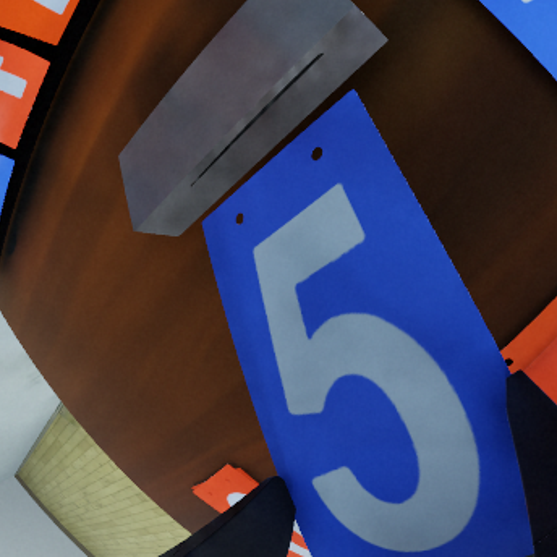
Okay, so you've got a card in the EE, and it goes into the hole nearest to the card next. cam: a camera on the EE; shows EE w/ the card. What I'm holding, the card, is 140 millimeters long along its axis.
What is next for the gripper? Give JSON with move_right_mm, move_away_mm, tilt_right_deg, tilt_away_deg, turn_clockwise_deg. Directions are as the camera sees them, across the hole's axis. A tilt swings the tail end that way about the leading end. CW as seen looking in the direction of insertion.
{"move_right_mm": -0.1, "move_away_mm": 3.4, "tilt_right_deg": 3, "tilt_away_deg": 4, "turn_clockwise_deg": 0}
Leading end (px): (266, 162)
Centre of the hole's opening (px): (248, 125)
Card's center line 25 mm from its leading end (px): (290, 222)
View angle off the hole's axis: 52°
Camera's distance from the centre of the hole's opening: 15.3 cm
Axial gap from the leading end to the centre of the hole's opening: 20.5 mm
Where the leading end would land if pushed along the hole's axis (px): (246, 120)
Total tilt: 6°
